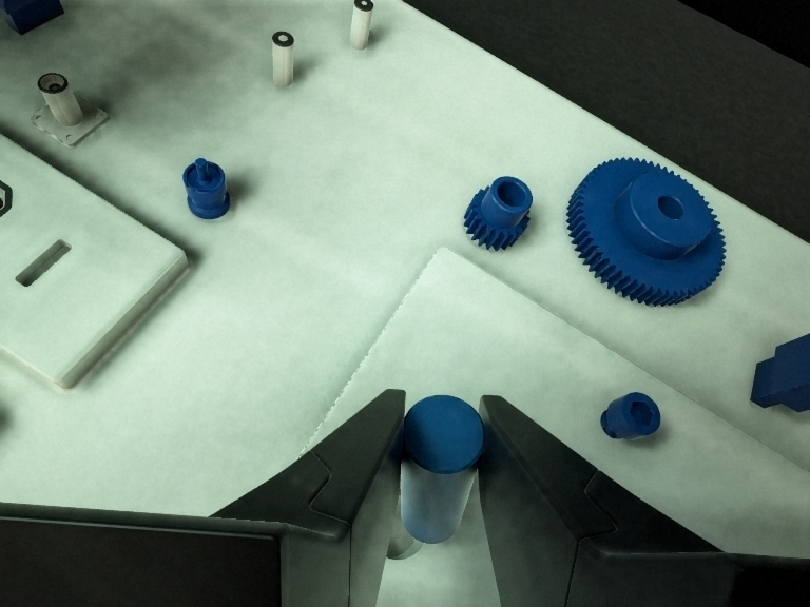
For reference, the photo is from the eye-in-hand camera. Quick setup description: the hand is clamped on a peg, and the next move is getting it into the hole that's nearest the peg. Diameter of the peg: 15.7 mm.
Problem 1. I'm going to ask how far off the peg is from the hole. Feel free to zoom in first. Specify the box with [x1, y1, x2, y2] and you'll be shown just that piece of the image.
[350, 317, 640, 607]
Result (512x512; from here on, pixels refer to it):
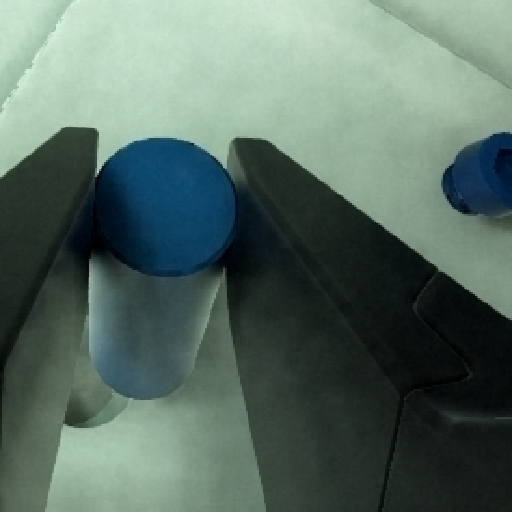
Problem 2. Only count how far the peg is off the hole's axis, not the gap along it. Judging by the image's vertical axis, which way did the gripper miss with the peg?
Up
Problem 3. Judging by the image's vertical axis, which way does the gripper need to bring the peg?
Down
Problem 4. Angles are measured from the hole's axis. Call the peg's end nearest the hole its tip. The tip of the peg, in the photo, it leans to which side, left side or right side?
right
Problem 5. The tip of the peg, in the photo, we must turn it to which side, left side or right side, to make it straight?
left
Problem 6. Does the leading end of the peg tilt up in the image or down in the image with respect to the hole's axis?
Down
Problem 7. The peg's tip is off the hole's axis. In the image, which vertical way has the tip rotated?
Down
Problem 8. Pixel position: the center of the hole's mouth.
(85, 363)
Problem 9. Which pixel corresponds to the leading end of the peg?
(142, 344)
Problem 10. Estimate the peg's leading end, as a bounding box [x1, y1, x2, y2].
[89, 290, 196, 401]
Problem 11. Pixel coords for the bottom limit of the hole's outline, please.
(84, 427)
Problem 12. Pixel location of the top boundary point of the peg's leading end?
(141, 290)
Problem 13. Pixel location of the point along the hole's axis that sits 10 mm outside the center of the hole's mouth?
(99, 361)
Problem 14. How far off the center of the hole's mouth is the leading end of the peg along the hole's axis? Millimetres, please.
Hard to tell when looking along the axis: probably 0 to 12 mm. A look from the side would settle it.
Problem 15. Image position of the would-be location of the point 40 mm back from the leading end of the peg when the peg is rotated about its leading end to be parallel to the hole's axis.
(234, 324)
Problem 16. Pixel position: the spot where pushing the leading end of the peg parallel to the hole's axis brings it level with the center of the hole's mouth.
(137, 345)
